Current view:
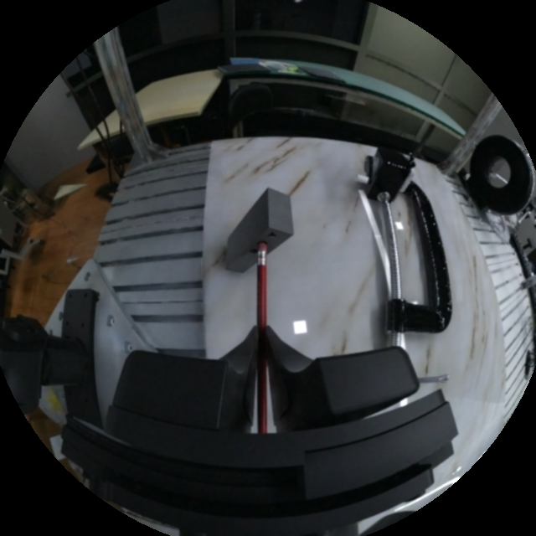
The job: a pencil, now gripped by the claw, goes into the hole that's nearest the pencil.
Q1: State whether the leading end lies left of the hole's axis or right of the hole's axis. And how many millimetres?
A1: 0 mm
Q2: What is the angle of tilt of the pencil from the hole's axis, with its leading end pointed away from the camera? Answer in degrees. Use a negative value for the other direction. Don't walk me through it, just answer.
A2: -2
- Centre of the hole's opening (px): [262, 243]
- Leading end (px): [262, 244]
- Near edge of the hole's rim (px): [262, 240]
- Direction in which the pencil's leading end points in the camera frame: [-0.01, -0.94, 0.33]
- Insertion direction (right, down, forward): [-0.02, -0.93, 0.37]
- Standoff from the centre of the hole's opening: 1 mm
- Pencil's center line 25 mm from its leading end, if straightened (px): [262, 272]
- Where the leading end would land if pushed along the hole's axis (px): [262, 243]
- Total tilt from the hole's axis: 3 degrees
